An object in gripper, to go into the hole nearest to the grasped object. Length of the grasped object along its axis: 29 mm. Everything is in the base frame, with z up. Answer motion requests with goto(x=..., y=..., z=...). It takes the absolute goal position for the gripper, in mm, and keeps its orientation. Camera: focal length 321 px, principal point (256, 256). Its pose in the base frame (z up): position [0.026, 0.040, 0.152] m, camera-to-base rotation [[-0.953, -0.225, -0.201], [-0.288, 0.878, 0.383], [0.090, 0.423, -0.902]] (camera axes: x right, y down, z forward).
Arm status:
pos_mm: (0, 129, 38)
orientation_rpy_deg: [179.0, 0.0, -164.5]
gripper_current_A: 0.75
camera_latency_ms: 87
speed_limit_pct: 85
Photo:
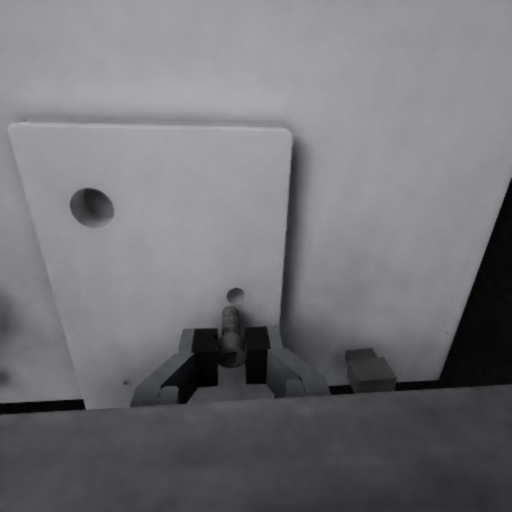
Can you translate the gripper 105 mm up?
goto(x=0, y=129, z=143)
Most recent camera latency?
87 ms
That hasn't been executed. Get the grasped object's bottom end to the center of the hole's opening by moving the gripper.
goto(x=-1, y=121, z=36)
